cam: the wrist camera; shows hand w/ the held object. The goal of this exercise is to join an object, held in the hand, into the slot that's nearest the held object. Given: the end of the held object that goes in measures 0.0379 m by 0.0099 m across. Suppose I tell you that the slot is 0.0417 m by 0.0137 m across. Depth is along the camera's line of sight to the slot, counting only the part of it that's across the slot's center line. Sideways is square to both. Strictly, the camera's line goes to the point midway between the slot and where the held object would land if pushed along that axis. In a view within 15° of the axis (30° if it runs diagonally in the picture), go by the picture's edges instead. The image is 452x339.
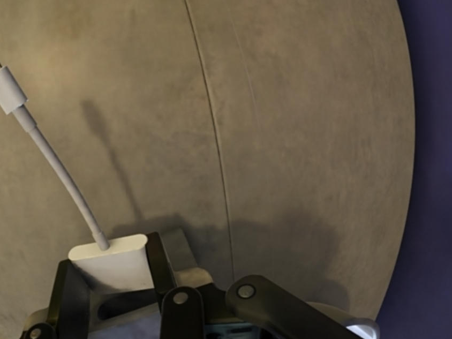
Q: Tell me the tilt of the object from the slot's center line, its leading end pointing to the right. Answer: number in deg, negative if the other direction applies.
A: 0
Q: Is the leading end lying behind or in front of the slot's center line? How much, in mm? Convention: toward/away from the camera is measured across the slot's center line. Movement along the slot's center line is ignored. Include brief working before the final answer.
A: Leading end at (126, 285), slot at (135, 300)
Gap along the axis ≈ 4.9 mm
Pushed straight in, it lands at (131, 292)
Its miss has a component of 8.8 px away from the viewer
Scale that way ≈ 1.2 px/mm
Offset = 8.8 / 1.2 = 7.3 mm
So: 7.3 mm behind
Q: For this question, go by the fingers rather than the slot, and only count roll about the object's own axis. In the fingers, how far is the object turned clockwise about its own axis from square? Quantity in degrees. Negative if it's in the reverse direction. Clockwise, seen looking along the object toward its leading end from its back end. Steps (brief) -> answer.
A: Across its leading end, its midline runs from (92, 289) to (164, 279)
Square in the fingers, that would run from (92, 295) to (163, 274)
So it's rolled about 11° clockwise
So: +11
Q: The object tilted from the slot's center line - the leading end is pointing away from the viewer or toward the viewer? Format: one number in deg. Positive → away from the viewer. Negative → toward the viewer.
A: +15
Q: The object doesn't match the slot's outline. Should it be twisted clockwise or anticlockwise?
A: anticlockwise
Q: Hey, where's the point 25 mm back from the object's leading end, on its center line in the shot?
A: (106, 252)
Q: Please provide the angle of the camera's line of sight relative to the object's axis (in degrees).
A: 42
